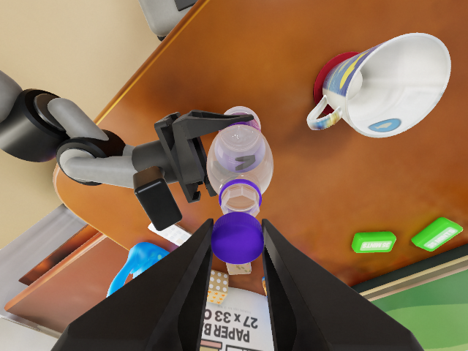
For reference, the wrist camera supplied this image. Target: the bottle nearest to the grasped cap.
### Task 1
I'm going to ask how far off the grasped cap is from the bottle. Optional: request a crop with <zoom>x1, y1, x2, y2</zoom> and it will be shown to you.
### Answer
<zoom>180, 150, 290, 260</zoom>
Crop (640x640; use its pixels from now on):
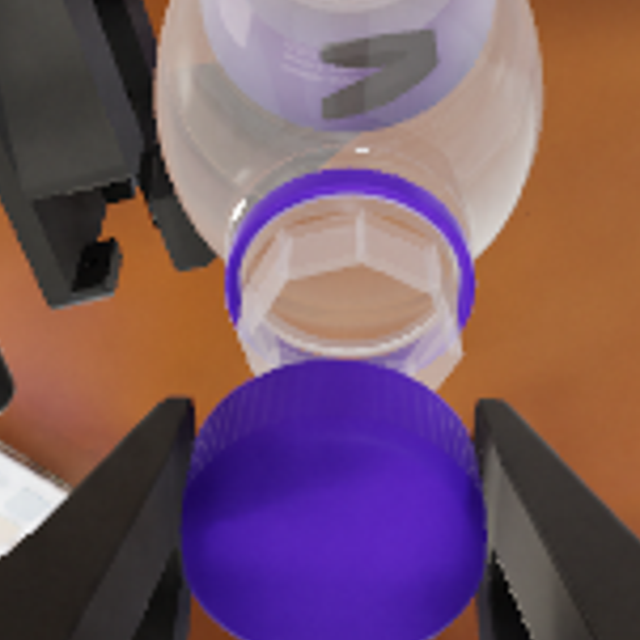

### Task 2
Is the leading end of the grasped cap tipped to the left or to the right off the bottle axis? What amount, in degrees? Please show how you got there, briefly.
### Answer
Leading end at (333, 475)
10 mm back along its center line: (333, 548)
If it were straight, that would be at (332, 554)
The difference has a component of 0.9 px to the right
At about 10.53 px/mm, that's 0.9 / 10.53 = 0.1 mm
Its rear end leans asin(0.1 / 10) = 1° that way, so its leading end points to the left
=> Left, 1 deg

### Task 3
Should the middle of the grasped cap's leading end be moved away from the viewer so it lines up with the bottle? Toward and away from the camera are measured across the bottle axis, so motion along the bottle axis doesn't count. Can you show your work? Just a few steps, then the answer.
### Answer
Leading end at (333, 475), bottle at (350, 346)
Gap along the axis ≈ 11.1 mm
Pushed straight on, it lands at (334, 402)
Its miss has a component of 56.2 px away from the viewer
Scale that way ≈ 7.03 px/mm
Offset = 56.2 / 7.03 = 8.0 mm
=> No

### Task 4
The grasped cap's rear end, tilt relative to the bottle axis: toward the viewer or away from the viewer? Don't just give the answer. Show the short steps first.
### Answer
If it were straight, the grasped cap would be seen about 46° from end-on
It's seen about 41° from end-on
Its rear end leans 46 - 41 = 5° toward the viewer, so its leading end points away from the viewer
=> Toward
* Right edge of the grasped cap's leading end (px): (477, 476)
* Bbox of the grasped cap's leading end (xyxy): [190, 357, 476, 581]
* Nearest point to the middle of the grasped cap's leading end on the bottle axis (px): (350, 417)
